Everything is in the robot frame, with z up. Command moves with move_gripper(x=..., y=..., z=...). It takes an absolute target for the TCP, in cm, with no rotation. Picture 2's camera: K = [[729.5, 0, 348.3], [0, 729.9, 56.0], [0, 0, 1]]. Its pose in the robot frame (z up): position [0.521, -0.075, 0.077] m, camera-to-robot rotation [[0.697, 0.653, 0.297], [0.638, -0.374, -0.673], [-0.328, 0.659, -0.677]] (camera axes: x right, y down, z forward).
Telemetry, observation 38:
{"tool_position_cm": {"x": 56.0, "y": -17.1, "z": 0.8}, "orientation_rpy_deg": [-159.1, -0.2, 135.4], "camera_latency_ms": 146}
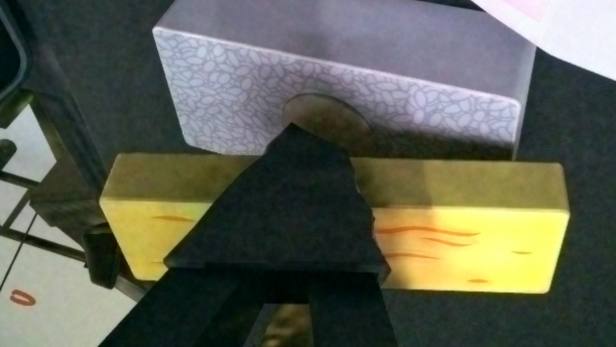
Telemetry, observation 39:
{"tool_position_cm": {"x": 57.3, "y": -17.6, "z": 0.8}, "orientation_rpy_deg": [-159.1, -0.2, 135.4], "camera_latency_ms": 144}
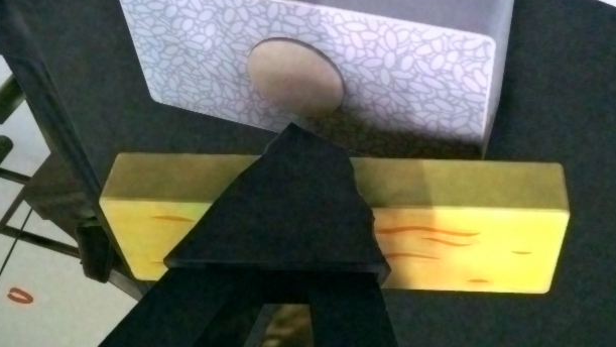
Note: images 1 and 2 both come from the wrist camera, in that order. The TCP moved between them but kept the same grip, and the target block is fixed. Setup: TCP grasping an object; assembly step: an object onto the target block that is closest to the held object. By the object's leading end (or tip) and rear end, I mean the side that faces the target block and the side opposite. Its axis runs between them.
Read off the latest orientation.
[-159.1, -0.2, 135.4]
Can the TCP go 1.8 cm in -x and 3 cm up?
move_gripper(x=55.5, y=-17.6, z=3.8)
